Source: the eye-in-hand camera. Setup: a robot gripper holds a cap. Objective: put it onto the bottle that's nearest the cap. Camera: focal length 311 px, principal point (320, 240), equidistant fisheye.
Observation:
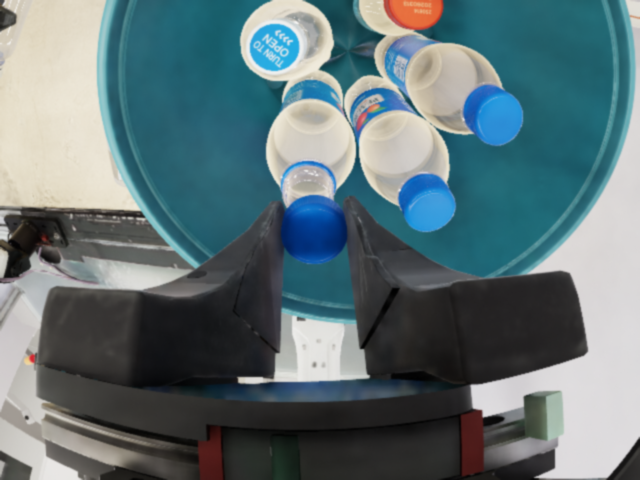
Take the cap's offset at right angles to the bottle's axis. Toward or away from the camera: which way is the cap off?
Away from the camera

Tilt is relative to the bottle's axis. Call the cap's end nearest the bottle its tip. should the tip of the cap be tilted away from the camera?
no

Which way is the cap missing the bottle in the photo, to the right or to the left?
It's missing it to the right.

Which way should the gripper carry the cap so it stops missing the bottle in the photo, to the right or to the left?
It should carry it to the left.

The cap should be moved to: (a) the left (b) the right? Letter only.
a
